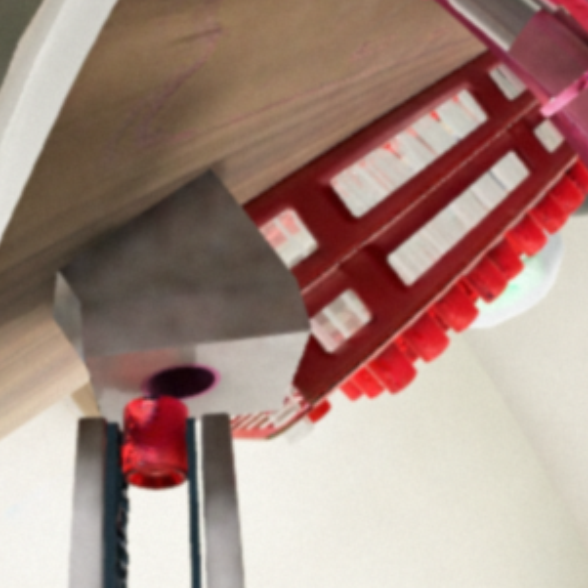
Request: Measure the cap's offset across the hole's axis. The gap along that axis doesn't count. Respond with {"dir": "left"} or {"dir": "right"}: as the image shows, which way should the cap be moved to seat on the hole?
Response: {"dir": "right"}

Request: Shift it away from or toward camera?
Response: Away

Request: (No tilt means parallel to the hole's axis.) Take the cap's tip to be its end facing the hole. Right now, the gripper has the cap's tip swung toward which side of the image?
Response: Right

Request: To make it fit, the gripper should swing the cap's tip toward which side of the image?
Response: Left

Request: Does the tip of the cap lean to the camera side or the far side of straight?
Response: It leans to the far side, by 5°.
